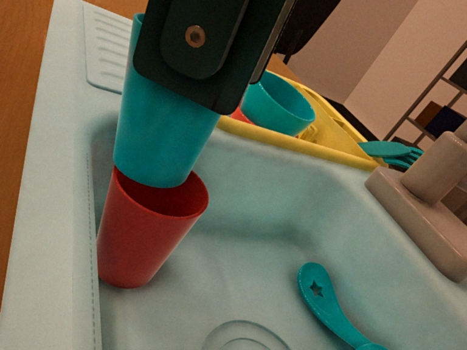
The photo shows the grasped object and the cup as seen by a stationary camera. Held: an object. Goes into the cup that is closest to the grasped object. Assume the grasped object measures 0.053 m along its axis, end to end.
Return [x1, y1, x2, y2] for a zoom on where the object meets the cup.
[0, 50, 240, 290]
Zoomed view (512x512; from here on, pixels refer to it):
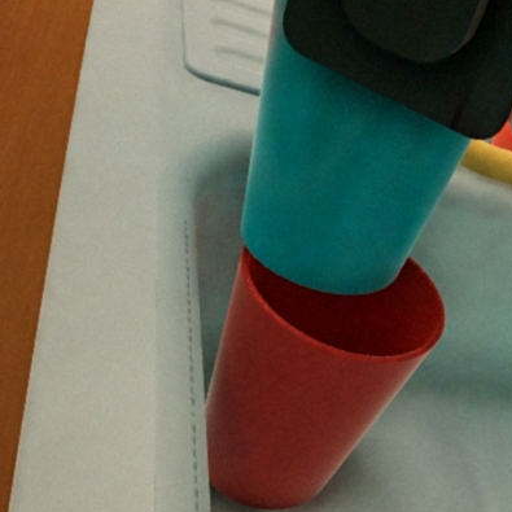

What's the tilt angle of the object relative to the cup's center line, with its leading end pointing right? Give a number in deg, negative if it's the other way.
+5

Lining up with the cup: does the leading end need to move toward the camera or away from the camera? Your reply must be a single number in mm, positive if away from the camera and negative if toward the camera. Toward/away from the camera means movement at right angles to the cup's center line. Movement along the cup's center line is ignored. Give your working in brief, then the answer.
Leading end at (322, 245), cup at (349, 282)
Gap along the axis ≈ 3.5 mm
Pushed straight in, it lands at (316, 259)
Its miss has a component of 7.1 px away from the camera
Scale that way ≈ 2.94 px/mm
Offset = 7.1 / 2.94 = 2.4 mm
Final answer: -2.4

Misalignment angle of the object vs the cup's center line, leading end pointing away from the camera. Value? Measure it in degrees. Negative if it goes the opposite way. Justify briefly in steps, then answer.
Leading end at (322, 245)
30 mm back along its center line: (370, 106)
If it were straight, that would be at (381, 115)
The difference has a component of 3.2 px away from the camera
At about 2.22 px/mm, that's 3.2 / 2.22 = 1.4 mm
Its top leans asin(1.4 / 30) = 3° that way, so its leading end points toward the camera
Final answer: -3

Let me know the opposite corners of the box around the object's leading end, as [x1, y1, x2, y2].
[239, 202, 399, 295]

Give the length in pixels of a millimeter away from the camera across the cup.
3.0

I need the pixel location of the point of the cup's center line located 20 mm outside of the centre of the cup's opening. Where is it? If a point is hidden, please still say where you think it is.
(389, 201)

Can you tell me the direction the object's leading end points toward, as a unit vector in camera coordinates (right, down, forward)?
[-0.39, 0.80, 0.45]
